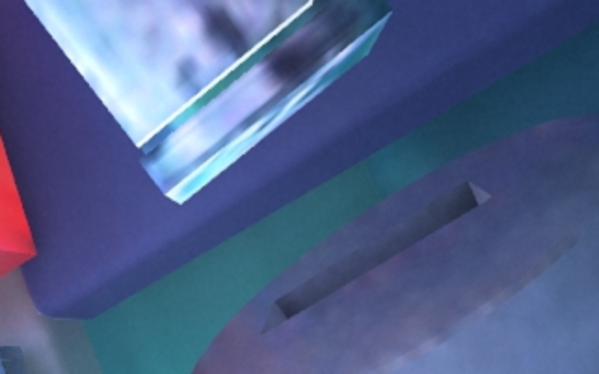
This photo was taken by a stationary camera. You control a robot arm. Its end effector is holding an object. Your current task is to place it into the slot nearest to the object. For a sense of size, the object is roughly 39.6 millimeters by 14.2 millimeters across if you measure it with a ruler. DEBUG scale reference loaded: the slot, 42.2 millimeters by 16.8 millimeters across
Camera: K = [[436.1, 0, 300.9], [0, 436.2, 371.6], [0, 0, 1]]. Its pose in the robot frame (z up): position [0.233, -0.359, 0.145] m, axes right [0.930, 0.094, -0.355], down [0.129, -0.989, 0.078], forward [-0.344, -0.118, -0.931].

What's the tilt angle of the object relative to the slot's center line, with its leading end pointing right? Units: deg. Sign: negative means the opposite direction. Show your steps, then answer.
Leading end at (273, 118)
10 mm back along its center line: (232, 55)
If it were straight, that would be at (233, 52)
The difference has a component of 2.7 px left
At about 7.2 px/mm, that's 2.7 / 7.2 = 0.4 mm
Its tail end leans asin(0.4 / 10) = 2° that way, so its leading end points right
=> 2

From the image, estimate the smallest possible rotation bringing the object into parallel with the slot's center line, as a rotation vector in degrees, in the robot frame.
[4, 4, -2]

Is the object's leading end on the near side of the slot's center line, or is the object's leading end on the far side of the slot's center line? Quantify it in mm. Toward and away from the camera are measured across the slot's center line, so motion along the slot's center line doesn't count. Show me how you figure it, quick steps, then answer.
Leading end at (273, 118), slot at (362, 259)
Gap along the axis ≈ 26.1 mm
Pushed straight in, it lands at (361, 261)
Its miss has a component of 0.9 px to the near side
Scale that way ≈ 1.45 px/mm
Offset = 0.9 / 1.45 = 0.6 mm
=> 0.6 mm to the near side

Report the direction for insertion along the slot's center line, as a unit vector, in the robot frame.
[0.49, -0.72, -0.49]

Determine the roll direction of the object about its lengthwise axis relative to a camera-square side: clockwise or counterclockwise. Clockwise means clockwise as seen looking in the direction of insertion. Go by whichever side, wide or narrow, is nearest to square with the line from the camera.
counterclockwise

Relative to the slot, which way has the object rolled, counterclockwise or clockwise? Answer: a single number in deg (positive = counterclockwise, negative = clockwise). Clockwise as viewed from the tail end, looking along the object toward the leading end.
18

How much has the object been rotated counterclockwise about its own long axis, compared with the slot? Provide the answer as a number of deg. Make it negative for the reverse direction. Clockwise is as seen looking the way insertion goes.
18

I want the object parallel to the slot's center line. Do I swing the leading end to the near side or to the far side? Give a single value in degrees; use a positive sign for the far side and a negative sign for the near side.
6
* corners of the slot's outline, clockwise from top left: (274, 301), (467, 180), (493, 196), (259, 336)
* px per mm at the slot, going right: 5.9
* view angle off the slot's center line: 75°
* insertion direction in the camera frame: [0.56, 0.74, 0.37]
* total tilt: 6°
